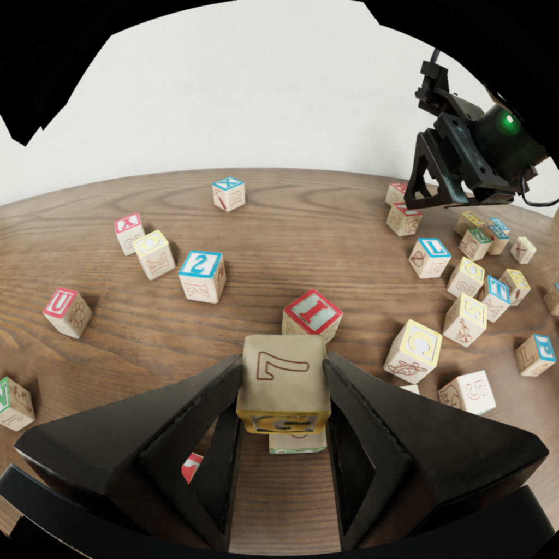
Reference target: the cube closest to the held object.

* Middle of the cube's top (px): x=297, y=421
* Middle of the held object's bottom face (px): x=285, y=401
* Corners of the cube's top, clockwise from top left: x=270, y=395, x=322, y=394, x=326, y=447, x=270, y=449
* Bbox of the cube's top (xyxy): [270, 394, 326, 449]
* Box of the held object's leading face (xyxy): [248, 370, 321, 434]
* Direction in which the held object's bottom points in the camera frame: [0.04, 0.74, 0.67]
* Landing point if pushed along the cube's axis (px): x=282, y=415
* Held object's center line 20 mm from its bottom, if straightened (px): x=288, y=386
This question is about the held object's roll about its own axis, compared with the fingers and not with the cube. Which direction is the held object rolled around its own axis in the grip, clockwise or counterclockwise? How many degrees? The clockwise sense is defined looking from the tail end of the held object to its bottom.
1 deg clockwise
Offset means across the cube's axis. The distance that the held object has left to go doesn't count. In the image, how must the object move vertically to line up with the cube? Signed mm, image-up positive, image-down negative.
-4 mm
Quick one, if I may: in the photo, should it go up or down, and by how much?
Down, 4 mm
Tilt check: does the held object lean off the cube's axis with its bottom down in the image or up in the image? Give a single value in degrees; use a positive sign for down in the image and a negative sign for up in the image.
5
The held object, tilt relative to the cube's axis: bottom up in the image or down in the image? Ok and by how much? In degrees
5 deg down
